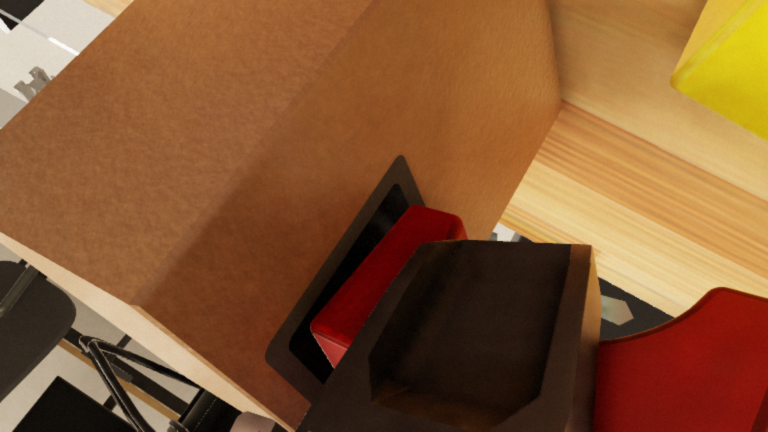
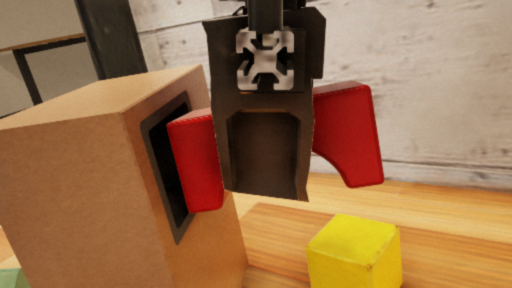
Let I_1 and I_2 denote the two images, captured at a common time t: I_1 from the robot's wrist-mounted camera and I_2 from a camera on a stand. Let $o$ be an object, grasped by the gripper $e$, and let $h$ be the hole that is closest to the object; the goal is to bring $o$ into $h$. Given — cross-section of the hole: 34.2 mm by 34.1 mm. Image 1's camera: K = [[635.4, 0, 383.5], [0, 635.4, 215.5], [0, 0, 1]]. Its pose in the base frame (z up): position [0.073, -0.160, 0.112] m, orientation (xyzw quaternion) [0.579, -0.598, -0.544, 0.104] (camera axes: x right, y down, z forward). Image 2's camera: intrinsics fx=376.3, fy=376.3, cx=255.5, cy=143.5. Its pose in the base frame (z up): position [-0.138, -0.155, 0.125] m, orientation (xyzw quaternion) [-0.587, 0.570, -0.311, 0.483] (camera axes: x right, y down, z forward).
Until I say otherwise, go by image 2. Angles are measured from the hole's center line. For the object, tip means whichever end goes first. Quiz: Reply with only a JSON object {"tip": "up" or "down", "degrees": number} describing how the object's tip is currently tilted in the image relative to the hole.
{"tip": "down", "degrees": 4}

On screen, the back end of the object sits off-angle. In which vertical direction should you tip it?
Down

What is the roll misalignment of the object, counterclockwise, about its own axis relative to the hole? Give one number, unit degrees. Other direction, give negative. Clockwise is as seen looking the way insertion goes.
-9

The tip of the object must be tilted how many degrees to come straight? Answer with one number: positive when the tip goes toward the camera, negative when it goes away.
-4°

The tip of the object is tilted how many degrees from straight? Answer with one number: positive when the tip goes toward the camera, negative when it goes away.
+4°

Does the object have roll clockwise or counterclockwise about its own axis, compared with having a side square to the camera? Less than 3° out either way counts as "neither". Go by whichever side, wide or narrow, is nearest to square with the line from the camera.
counterclockwise

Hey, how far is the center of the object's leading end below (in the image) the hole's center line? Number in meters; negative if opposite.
-0.001

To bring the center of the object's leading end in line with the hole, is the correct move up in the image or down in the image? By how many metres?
0.001 m down
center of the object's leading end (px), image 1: (387, 313)
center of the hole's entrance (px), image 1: (377, 306)
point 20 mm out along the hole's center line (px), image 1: (473, 347)
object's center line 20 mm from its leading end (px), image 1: (481, 353)
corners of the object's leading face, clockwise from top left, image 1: (411, 199), (450, 304), (364, 422), (303, 324)
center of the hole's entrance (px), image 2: (182, 161)
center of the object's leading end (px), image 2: (189, 158)
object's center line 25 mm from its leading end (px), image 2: (259, 145)
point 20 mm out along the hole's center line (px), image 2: (237, 154)
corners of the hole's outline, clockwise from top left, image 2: (147, 131), (186, 100), (207, 182), (177, 231)
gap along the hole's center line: 0.003 m
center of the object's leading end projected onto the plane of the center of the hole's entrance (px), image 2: (182, 159)
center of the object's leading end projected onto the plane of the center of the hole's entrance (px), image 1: (375, 308)

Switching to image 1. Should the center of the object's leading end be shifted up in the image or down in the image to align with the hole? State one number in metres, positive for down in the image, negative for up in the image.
0.000
